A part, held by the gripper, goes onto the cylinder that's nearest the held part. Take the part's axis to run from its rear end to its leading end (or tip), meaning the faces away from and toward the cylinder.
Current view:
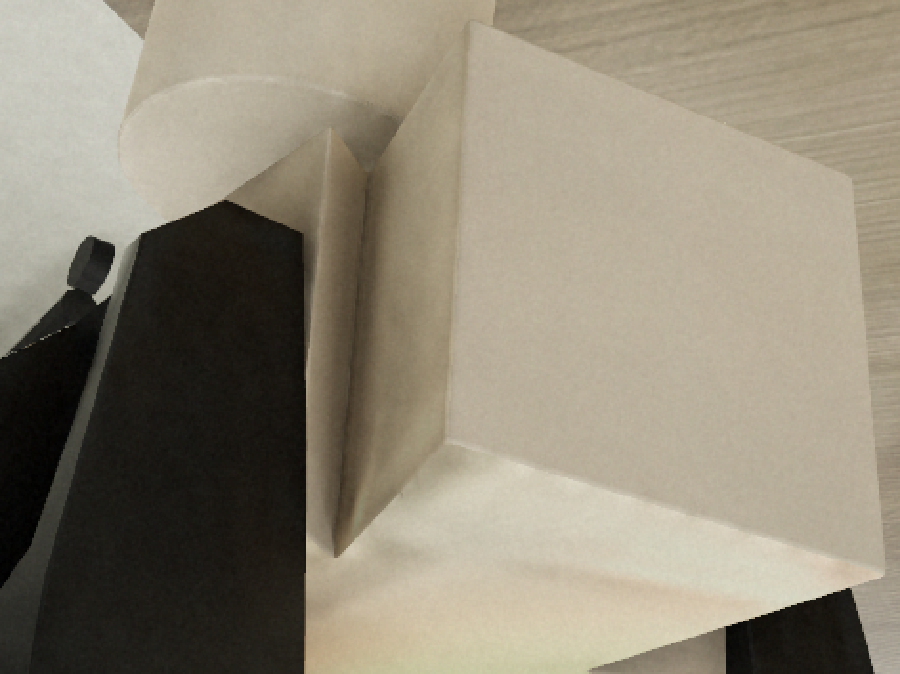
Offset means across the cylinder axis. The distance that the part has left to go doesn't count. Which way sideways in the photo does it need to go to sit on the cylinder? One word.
left
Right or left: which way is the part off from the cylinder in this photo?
It's off to the right.
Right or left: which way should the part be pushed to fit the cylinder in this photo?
It should be pushed to the left.
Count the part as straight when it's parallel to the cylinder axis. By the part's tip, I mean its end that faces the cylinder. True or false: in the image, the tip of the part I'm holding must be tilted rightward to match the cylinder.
True
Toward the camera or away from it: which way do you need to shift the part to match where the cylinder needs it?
Away
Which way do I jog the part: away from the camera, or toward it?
away
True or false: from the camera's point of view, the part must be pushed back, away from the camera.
True
